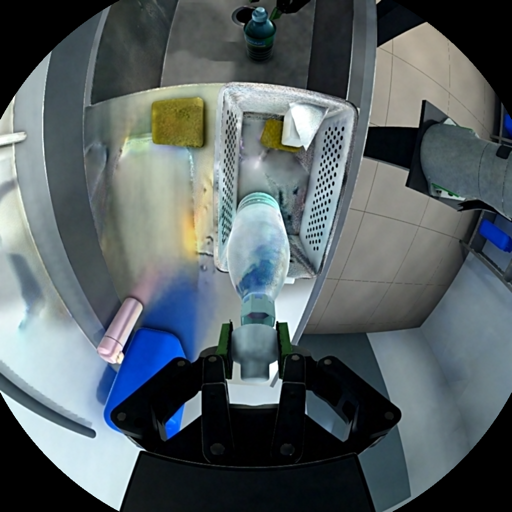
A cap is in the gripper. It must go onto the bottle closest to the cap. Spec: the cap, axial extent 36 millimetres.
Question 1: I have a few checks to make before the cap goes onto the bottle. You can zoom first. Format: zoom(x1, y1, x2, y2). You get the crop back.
zoom(210, 290, 320, 400)
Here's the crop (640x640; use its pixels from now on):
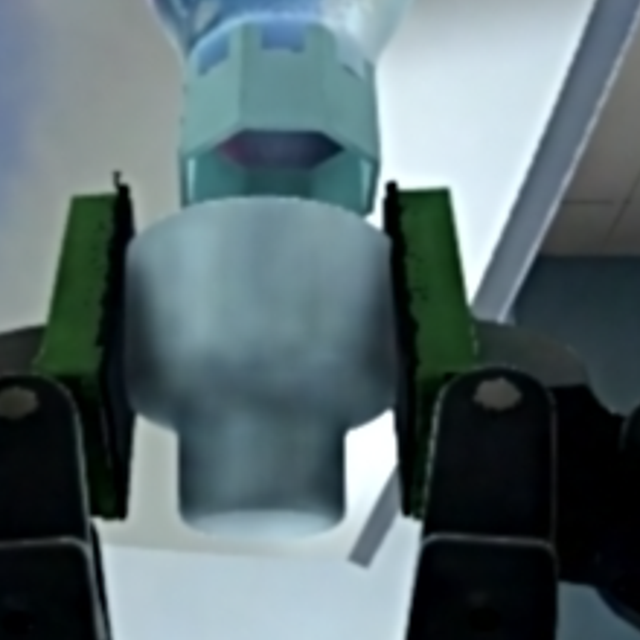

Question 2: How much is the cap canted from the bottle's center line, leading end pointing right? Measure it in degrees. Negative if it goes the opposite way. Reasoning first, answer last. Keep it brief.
Leading end at (261, 257)
30 mm back along its center line: (262, 479)
If it were straight, that would be at (257, 466)
The difference has a component of 5.0 px right
At about 8.82 px/mm, that's 5.0 / 8.82 = 0.6 mm
Its rear end leans asin(0.6 / 30) = 1° that way, so its leading end points left
Answer: -1

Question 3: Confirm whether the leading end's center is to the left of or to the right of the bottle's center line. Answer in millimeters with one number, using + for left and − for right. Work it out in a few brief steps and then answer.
Leading end at (261, 257), bottle at (278, 187)
Gap along the axis ≈ 13.3 mm
Pushed straight on, it lands at (263, 177)
Its miss has a component of 15.8 px left
Scale that way ≈ 7.35 px/mm
Offset = 15.8 / 7.35 = 2.1 mm
Answer: 2.1

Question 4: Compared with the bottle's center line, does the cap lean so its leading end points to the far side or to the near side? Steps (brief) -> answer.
If it were straight, the cap would be seen about 55° from end-on
It's seen about 63° from end-on
Its rear end leans 63 - 55 = 8° to the far side, so its leading end points to the near side
Answer: near side

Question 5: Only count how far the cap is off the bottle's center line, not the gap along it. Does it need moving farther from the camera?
Yes.

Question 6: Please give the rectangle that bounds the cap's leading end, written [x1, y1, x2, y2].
[126, 191, 396, 310]

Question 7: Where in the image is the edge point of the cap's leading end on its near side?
(262, 191)

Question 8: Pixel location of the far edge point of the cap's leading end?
(261, 310)

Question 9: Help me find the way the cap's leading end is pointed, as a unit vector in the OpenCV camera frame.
[-0.01, -0.66, 0.75]

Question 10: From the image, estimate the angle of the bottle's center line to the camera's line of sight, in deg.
52°

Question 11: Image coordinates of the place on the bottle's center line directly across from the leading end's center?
(278, 266)
